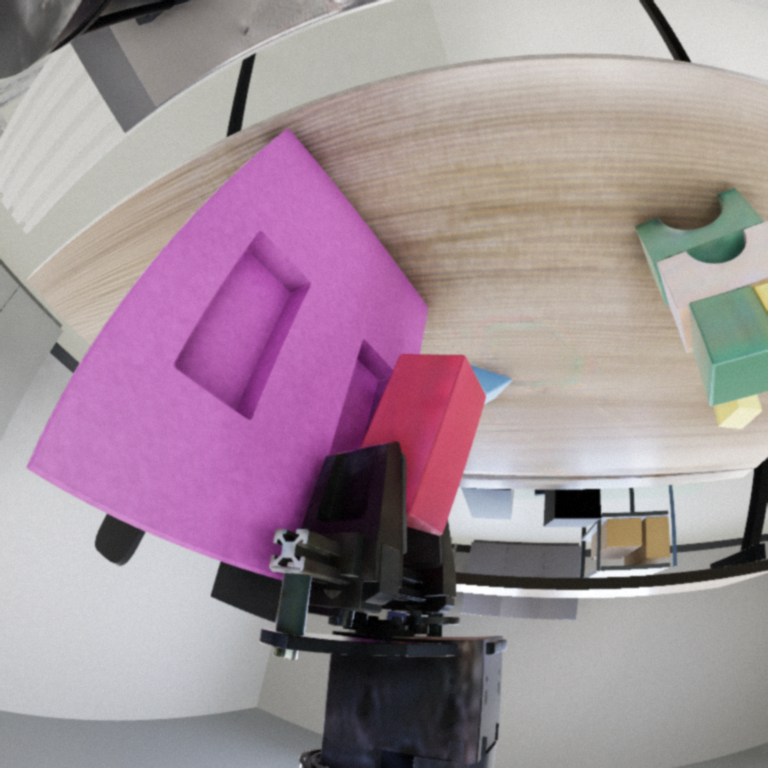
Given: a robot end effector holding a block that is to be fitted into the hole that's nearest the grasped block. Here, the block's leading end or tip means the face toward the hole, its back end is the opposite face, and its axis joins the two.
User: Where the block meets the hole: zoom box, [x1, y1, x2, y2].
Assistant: [200, 220, 560, 580]
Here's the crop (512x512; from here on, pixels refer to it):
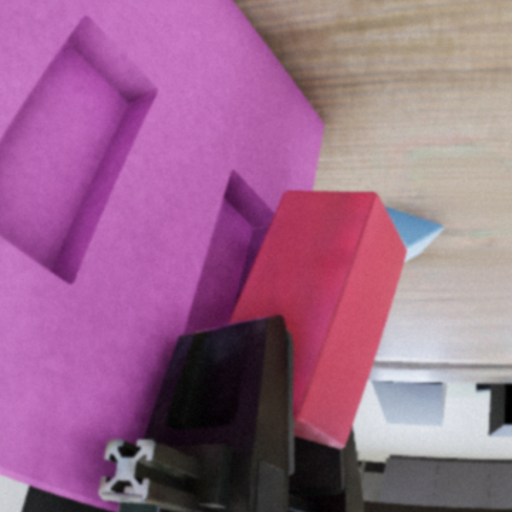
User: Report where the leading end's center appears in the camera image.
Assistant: [269, 307]
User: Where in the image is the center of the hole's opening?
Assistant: [237, 278]
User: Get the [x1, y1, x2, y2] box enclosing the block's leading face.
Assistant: [196, 188, 323, 423]
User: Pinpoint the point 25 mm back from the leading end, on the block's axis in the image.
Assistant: [349, 320]
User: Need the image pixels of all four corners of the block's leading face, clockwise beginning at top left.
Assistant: [283, 188], [323, 243], [254, 423], [196, 390]
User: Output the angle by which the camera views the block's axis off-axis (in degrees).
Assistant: 55.3 deg
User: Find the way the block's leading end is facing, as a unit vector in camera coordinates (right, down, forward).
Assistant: [-0.80, -0.05, 0.59]
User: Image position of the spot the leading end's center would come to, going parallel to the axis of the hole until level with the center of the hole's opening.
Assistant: [237, 311]
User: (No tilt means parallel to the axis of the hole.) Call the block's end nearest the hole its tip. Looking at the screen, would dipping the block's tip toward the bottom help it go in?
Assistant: Yes
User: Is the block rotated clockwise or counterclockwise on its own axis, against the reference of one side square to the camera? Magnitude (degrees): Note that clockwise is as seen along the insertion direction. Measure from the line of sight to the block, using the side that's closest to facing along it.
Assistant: clockwise, 21.2 deg
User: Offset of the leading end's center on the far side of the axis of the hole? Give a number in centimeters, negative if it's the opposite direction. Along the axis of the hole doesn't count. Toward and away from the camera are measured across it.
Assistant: -0.21
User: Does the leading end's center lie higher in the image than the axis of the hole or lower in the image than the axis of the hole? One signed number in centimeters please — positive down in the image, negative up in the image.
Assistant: 0.96
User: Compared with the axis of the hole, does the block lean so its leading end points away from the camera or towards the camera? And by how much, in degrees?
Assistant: away, 2.1 deg
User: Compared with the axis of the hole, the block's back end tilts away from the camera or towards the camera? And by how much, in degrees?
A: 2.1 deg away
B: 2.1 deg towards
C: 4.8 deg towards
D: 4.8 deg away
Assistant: B
